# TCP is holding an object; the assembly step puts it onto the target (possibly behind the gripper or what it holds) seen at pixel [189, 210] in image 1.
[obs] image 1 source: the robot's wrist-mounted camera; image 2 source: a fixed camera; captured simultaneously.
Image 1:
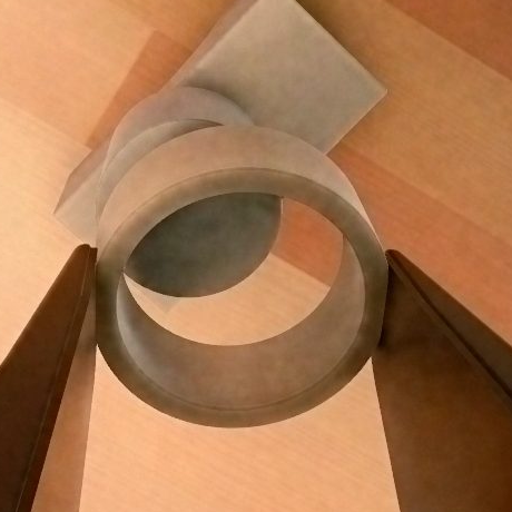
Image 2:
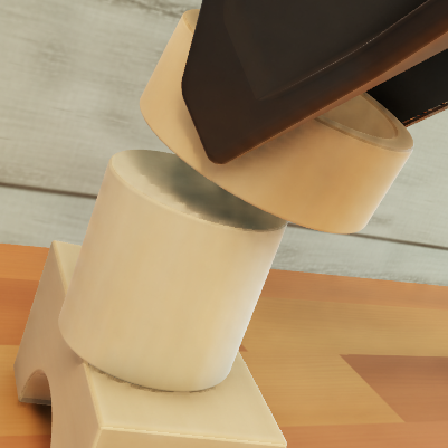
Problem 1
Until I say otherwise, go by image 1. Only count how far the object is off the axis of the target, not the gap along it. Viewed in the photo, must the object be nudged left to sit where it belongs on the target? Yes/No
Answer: Yes

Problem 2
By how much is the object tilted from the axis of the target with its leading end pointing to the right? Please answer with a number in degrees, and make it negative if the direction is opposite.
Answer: 0

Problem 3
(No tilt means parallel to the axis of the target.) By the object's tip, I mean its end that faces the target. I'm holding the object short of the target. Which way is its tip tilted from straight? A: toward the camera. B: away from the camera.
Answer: A

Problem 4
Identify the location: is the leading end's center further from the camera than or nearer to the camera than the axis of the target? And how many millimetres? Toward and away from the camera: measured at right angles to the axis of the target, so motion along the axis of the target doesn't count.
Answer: 5.0 mm further

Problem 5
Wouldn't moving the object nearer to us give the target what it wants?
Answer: Yes
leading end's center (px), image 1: [232, 250]
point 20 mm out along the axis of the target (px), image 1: [191, 256]
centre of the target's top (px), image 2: [201, 187]
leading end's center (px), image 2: [256, 160]
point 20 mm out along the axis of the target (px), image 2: [245, 65]
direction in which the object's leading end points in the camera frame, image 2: [-0.50, 0.81, 0.32]
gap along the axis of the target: 6.0 mm
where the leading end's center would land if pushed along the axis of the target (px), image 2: [243, 194]
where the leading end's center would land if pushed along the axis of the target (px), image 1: [229, 236]

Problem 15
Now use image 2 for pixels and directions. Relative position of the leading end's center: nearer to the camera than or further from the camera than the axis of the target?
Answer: further

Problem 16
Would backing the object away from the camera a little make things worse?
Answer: Yes

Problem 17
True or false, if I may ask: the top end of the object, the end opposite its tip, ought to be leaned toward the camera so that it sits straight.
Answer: False
